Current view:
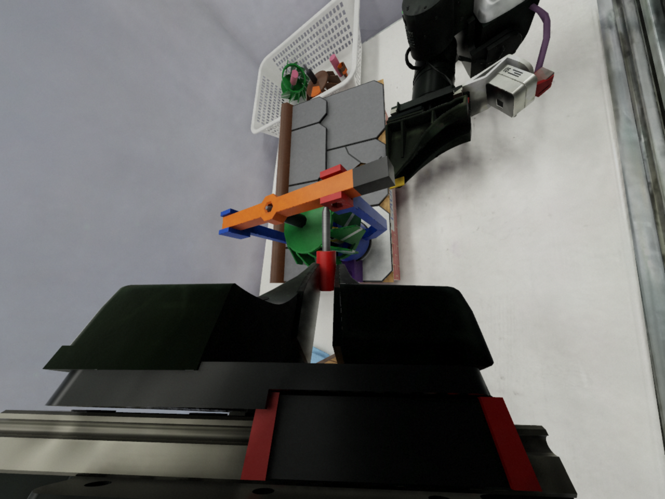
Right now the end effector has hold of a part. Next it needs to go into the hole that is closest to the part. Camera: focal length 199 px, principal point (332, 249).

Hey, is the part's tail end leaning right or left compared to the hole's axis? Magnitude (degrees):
Left, 1°
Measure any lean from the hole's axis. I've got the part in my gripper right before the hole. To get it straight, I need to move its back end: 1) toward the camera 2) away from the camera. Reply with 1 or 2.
1
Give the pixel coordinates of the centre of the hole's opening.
(336, 205)
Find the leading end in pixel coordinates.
(326, 206)
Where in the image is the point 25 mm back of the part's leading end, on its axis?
(326, 241)
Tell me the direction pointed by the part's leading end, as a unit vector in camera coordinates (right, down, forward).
[-0.01, -1.00, -0.04]
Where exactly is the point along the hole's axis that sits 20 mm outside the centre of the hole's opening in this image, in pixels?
(337, 231)
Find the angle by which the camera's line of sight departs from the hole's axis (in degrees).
66°
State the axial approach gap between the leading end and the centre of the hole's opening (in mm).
1.5 mm
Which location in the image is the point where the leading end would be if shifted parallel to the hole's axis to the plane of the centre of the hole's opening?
(325, 204)
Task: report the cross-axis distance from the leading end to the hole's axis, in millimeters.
8.1 mm
